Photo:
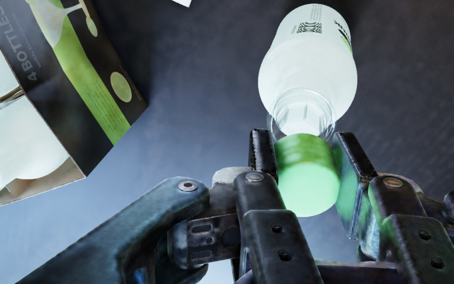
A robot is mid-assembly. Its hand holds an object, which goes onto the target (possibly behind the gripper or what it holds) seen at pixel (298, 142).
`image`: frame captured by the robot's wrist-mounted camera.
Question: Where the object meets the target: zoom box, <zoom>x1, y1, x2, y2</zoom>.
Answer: <zoom>240, 110, 370, 240</zoom>
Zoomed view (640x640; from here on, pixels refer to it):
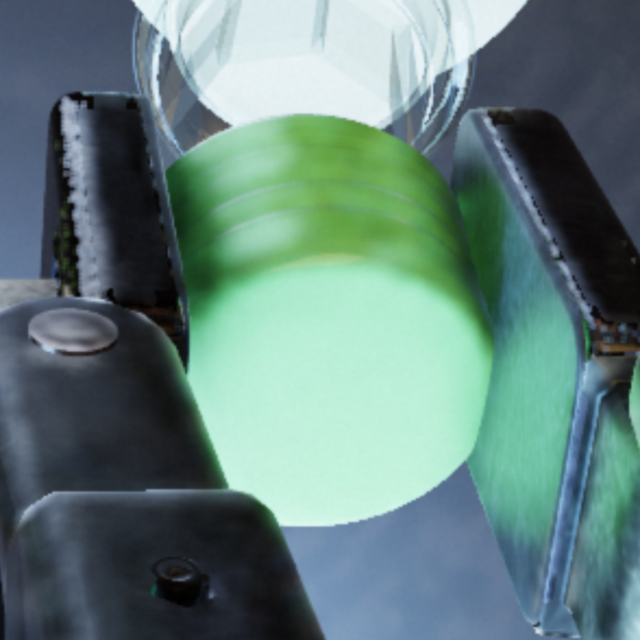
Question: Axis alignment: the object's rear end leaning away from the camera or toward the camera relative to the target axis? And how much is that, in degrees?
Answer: 7.1° away
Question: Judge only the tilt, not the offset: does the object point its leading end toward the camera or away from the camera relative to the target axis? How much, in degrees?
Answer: 7.1° toward
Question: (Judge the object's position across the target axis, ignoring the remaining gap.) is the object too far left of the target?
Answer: no
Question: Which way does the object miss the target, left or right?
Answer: right
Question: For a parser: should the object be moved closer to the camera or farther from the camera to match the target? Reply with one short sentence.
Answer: It should be moved closer to the camera.
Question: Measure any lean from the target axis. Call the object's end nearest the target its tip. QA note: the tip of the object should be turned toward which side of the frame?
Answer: Right
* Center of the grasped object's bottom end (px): (292, 249)
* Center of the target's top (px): (287, 157)
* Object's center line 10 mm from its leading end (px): (307, 331)
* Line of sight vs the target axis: 25.7°
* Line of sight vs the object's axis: 36.4°
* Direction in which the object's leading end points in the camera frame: [0.02, -0.55, 0.83]
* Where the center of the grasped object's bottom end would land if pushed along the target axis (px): (294, 230)
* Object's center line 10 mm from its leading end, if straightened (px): (284, 314)
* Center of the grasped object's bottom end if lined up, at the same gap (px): (284, 175)
